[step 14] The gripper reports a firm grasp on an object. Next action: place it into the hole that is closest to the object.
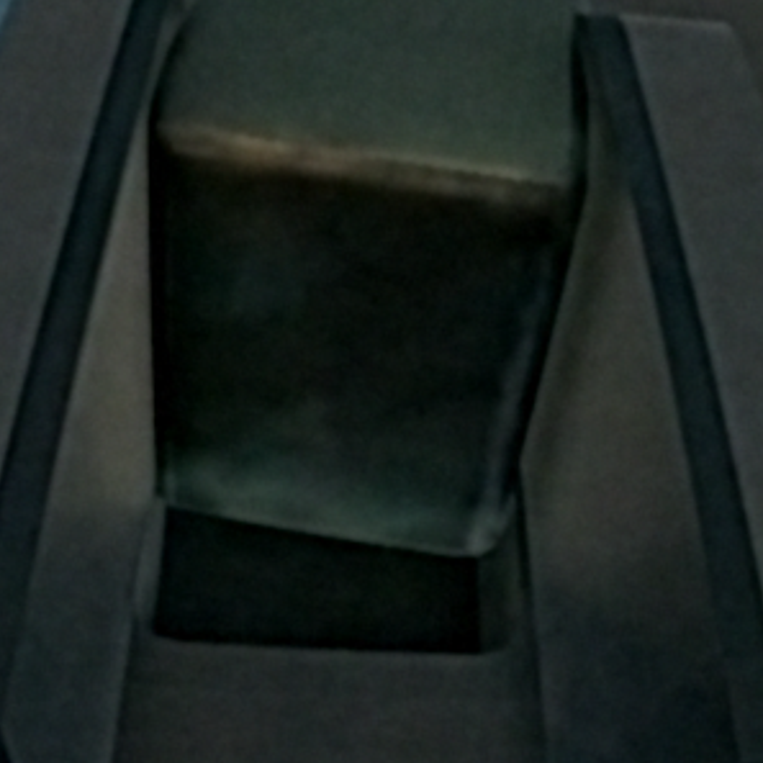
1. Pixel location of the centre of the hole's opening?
(332, 480)
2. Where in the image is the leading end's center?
(341, 409)
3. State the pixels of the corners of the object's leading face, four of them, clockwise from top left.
(212, 273), (517, 322), (497, 569), (133, 507)
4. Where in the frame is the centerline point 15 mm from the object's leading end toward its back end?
(367, 185)
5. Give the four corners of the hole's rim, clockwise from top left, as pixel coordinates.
(166, 320), (505, 340), (523, 656), (130, 637)
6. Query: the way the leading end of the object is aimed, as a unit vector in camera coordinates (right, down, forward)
[-0.08, 0.80, 0.59]
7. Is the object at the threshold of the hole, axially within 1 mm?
No
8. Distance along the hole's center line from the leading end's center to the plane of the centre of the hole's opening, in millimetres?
8 mm
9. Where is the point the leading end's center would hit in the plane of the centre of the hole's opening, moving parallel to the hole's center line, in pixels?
(332, 479)
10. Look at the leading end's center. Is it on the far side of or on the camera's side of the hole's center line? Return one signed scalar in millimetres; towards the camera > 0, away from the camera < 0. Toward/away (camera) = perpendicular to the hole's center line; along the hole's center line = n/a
0
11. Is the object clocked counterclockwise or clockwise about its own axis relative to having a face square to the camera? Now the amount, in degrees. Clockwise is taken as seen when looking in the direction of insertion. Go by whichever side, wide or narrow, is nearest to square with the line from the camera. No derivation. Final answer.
4° clockwise
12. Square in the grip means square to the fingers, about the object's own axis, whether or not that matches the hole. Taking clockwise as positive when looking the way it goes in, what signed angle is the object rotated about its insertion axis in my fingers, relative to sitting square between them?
7°
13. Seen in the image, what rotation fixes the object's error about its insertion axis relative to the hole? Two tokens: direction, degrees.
anticlockwise 8
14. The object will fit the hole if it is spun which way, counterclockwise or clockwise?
counterclockwise
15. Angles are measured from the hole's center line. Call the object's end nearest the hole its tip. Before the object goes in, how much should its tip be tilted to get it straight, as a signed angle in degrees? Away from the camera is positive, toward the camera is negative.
+11°
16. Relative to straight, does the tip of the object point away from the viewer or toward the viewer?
toward
